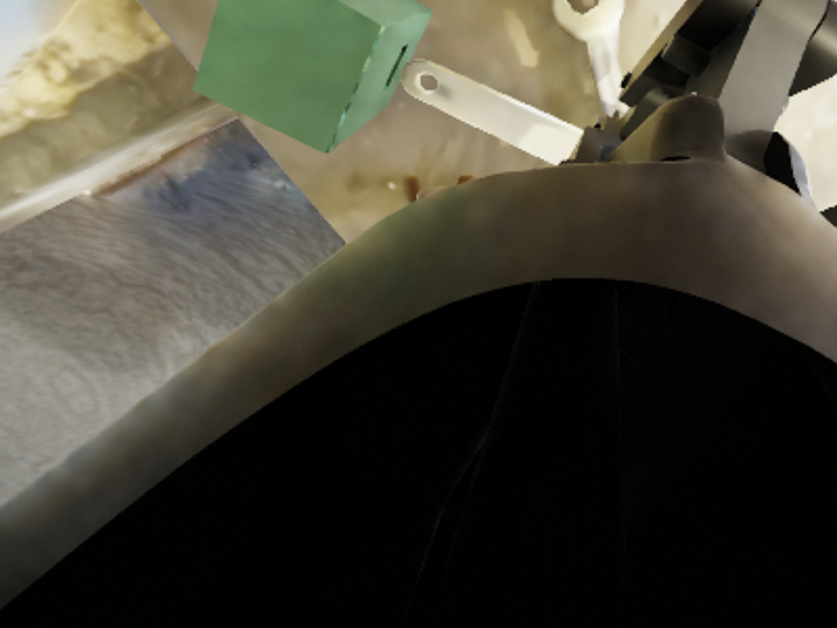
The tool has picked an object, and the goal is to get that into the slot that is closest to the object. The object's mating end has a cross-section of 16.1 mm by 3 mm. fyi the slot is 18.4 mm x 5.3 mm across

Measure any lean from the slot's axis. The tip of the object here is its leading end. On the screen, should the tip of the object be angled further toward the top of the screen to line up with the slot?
Yes
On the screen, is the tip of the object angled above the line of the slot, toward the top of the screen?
No
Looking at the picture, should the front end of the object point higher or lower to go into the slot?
higher
